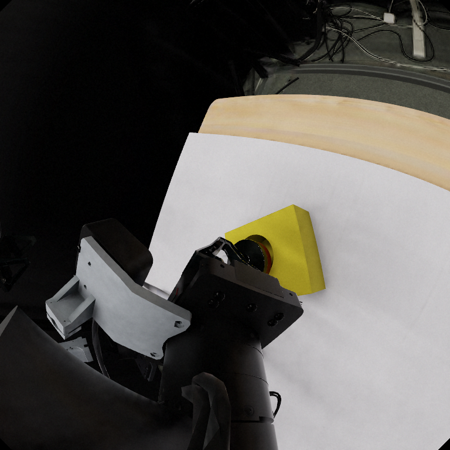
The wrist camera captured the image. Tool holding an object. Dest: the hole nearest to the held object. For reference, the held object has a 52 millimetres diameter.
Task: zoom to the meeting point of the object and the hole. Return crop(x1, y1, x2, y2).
crop(190, 210, 300, 320)
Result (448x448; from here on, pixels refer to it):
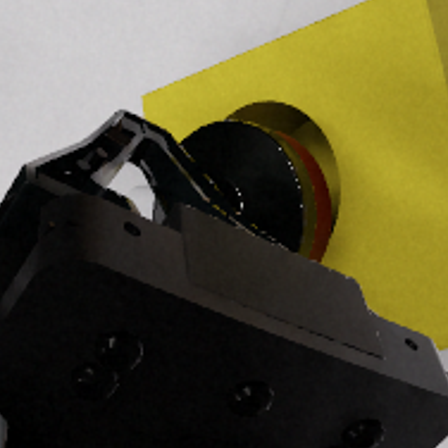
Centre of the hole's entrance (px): [261, 193]
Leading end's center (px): [257, 216]
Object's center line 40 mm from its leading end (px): [161, 215]
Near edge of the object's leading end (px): [332, 219]
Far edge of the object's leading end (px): [191, 213]
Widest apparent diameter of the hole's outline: 186 px
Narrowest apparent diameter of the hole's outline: 147 px
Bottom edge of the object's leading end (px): [254, 302]
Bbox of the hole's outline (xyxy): [192, 101, 340, 286]
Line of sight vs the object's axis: 36°
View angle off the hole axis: 38°
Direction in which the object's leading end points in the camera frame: [0.69, 0.14, 0.71]
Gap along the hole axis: 1 mm
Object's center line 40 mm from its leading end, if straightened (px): [158, 214]
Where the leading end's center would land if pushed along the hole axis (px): [259, 216]

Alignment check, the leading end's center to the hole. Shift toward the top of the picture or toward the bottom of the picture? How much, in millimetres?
Up, 6 mm

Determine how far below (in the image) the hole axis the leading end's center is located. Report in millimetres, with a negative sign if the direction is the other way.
6
